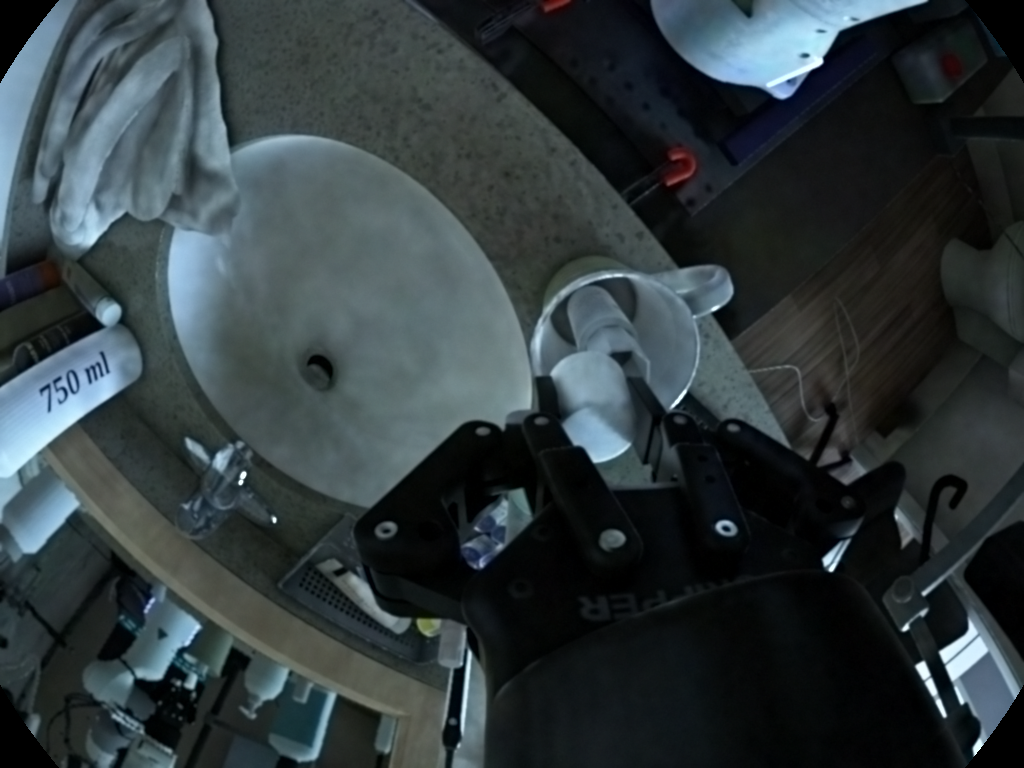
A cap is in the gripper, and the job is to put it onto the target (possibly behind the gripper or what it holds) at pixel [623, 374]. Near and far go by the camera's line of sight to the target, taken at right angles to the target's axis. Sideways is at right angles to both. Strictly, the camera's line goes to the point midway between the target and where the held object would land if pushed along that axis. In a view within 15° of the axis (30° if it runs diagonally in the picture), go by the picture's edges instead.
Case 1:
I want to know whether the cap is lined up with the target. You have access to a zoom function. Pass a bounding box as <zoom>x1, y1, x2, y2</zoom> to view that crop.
<zoom>470, 240, 740, 510</zoom>
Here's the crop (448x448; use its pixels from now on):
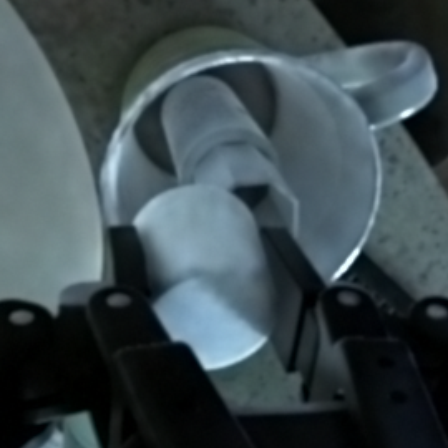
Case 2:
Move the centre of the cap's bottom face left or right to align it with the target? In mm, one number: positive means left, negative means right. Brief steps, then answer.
Leading end at (192, 236), target at (254, 222)
Gap along the axis ≈ 14.6 mm
Pushed straight on, it lands at (185, 214)
Its miss has a component of 60.7 px left
Scale that way ≈ 3.44 px/mm
Offset = 60.7 / 3.44 = 17.6 mm
So: -17.6
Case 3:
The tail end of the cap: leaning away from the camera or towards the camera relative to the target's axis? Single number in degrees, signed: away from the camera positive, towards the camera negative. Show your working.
If it were straight, the cap would be seen about 27° from end-on
It's seen about 36° from end-on
Its tail end leans 36 - 27 = 9° away from the camera, so its leading end points towards the camera
So: 9
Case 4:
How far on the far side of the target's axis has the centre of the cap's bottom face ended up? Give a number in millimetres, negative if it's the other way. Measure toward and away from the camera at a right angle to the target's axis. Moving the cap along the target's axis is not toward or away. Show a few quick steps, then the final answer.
Leading end at (192, 236), target at (254, 222)
Gap along the axis ≈ 14.6 mm
Pushed straight on, it lands at (185, 214)
Its miss has a component of 33.5 px towards the camera
Scale that way ≈ 3.1 px/mm
Offset = 33.5 / 3.1 = 10.8 mm
So: -10.8
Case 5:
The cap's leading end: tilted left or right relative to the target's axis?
Right
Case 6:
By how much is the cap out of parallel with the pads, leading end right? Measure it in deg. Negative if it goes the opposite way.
1
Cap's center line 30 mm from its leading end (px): (208, 311)
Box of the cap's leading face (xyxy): [128, 182, 253, 285]
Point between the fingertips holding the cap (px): (193, 259)
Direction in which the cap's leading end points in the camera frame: [0.02, -0.58, 0.81]
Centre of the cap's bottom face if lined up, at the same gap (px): (265, 245)
